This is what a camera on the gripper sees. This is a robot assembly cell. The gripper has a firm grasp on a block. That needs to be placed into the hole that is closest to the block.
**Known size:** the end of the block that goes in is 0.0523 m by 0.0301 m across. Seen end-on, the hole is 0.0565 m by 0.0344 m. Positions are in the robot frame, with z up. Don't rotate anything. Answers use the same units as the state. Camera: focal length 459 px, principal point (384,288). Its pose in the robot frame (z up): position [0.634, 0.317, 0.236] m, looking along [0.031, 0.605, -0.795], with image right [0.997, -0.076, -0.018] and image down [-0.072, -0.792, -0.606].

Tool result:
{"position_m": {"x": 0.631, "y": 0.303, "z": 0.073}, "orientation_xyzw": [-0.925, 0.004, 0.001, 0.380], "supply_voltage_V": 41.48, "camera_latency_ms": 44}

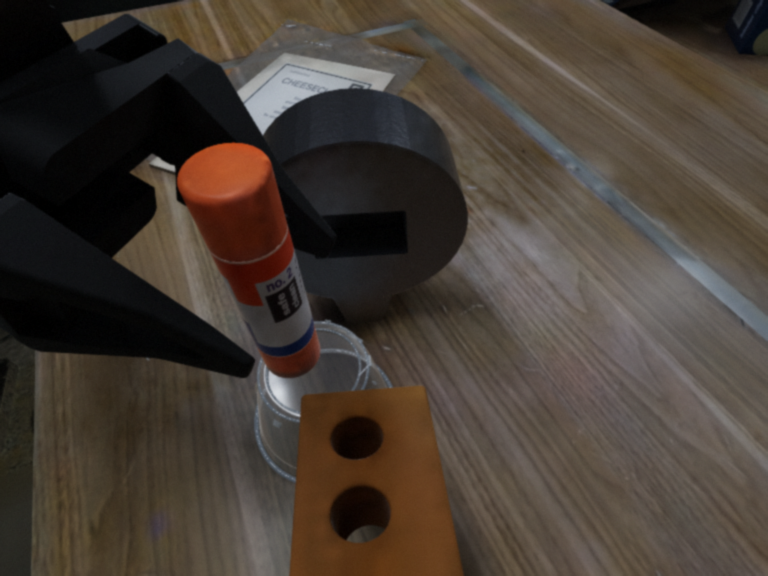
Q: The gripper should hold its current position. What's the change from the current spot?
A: {"x": 0.000, "y": 0.000, "z": 0.000}
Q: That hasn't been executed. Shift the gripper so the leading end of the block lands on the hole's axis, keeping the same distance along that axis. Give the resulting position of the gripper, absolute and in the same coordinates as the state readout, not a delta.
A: {"x": 0.632, "y": 0.303, "z": 0.072}
